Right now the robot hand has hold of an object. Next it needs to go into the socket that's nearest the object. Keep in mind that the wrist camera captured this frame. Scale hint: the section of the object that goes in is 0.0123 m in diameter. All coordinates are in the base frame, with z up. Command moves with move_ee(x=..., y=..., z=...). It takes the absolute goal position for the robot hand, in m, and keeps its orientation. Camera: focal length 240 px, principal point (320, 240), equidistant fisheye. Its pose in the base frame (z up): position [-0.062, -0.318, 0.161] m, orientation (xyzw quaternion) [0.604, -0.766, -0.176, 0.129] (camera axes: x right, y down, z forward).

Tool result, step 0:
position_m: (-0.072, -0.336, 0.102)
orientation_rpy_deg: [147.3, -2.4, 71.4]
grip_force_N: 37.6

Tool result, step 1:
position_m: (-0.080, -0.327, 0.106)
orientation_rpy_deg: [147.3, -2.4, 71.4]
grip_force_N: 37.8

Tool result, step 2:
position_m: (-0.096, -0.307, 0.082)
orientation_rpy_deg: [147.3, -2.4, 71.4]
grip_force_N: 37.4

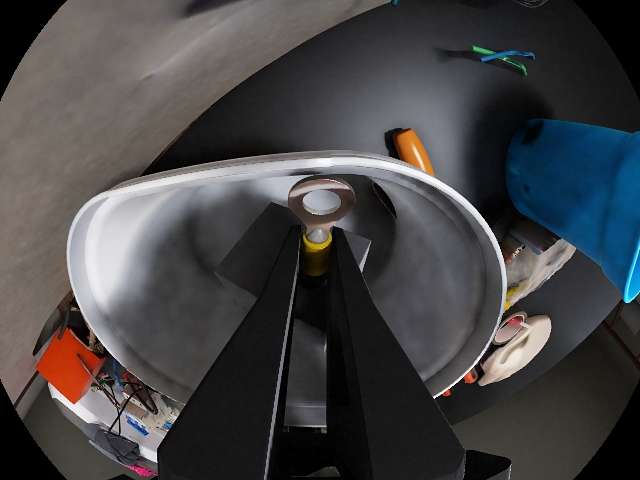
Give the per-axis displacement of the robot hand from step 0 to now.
(-0.024, 0.029, -0.020)
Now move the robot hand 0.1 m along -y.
move_ee(x=-0.096, y=-0.407, z=0.082)
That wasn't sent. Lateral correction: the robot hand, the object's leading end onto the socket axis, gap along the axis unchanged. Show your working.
Now at (-0.096, -0.307, 0.082)
Move by (0.001, 0.002, -0.001)
x: -0.096 + 0.001 = -0.095
y: -0.307 + 0.002 = -0.305
z: 0.082 - 0.001 = 0.081
Answer: move_ee(x=-0.095, y=-0.305, z=0.081)
